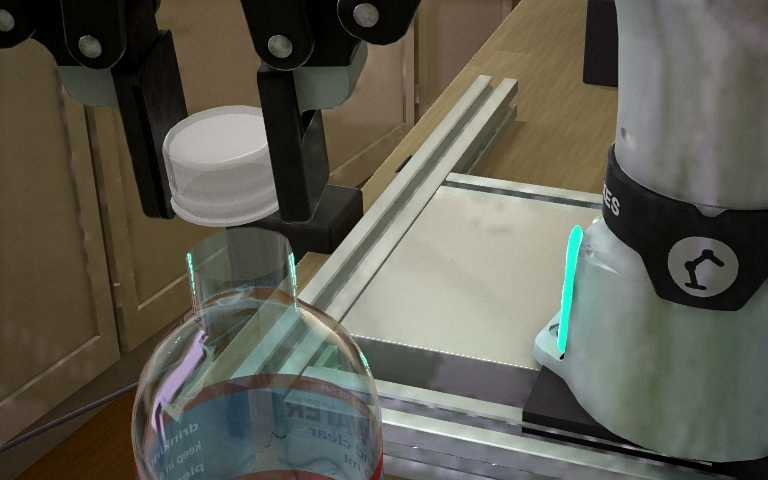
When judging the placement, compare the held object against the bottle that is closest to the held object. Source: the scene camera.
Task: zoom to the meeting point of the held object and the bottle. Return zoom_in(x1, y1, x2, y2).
zoom_in(130, 70, 410, 350)
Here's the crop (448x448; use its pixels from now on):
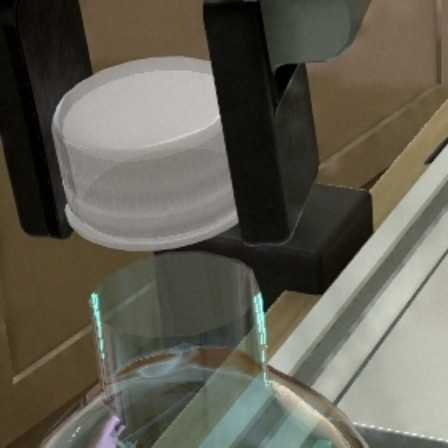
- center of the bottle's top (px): (175, 292)
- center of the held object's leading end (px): (166, 193)
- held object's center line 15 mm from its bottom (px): (147, 101)
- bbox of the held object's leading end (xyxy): [66, 139, 266, 251]
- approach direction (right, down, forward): [0.03, 0.87, 0.50]
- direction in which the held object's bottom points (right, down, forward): [0.10, 0.81, 0.58]
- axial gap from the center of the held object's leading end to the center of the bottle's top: 16 mm
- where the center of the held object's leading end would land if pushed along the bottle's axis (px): (176, 292)
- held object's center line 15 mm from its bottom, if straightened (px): (156, 95)
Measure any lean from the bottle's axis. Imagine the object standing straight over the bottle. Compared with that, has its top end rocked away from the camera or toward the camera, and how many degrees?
Toward the camera, 5 degrees.
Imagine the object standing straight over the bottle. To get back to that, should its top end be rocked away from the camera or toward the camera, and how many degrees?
Away from the camera, 5 degrees.
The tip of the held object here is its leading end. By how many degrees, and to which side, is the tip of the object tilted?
5° to the right
